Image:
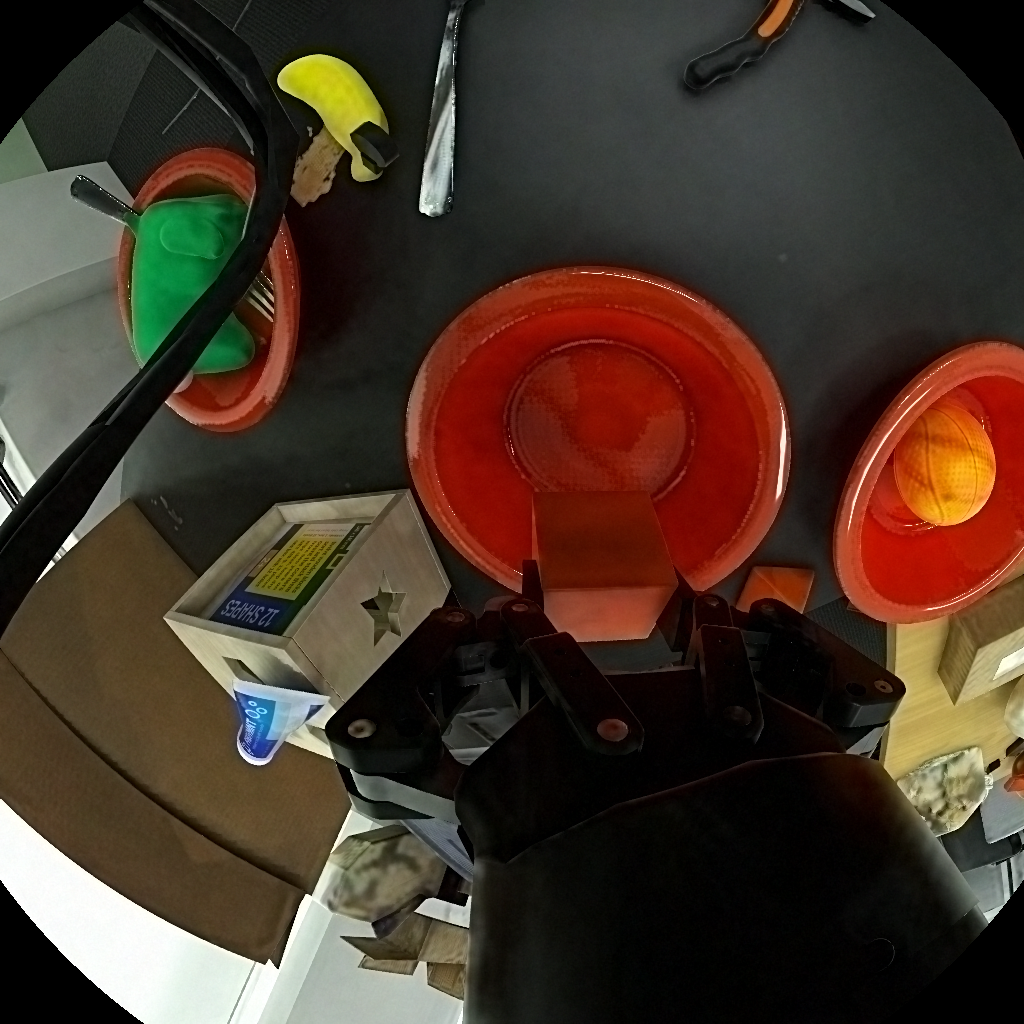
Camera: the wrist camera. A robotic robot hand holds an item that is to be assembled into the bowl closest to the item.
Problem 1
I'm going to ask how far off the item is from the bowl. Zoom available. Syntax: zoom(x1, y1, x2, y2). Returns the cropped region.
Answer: zoom(320, 220, 830, 730)
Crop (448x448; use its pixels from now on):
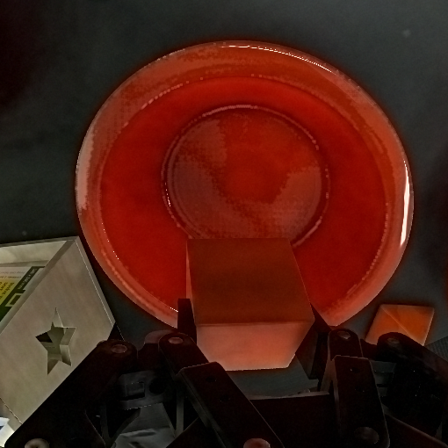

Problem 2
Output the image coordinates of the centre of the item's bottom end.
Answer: (233, 268)

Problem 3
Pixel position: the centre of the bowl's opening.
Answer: (236, 227)

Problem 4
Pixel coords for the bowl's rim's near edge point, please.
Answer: (260, 75)

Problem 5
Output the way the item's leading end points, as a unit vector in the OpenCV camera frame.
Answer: [0.01, -0.78, 0.63]

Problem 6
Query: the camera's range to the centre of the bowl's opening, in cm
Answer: 19.1 cm

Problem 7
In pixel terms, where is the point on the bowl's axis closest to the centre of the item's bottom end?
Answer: (233, 242)

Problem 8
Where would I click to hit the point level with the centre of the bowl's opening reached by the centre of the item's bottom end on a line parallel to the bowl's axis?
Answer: (236, 253)

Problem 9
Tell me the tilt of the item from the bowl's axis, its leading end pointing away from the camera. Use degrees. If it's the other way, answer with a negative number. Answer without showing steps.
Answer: -15

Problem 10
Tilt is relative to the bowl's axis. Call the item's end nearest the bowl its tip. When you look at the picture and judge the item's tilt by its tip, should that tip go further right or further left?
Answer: The tip should go further right.

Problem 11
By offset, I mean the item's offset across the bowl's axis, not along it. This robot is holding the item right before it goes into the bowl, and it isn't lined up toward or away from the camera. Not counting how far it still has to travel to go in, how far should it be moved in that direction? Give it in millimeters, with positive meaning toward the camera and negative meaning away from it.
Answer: +15 mm

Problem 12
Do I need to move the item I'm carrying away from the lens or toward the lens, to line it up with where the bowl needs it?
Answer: I need to move it toward the lens.

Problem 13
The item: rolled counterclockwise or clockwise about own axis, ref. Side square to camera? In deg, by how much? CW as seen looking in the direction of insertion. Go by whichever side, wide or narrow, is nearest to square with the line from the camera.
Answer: clockwise, 10°
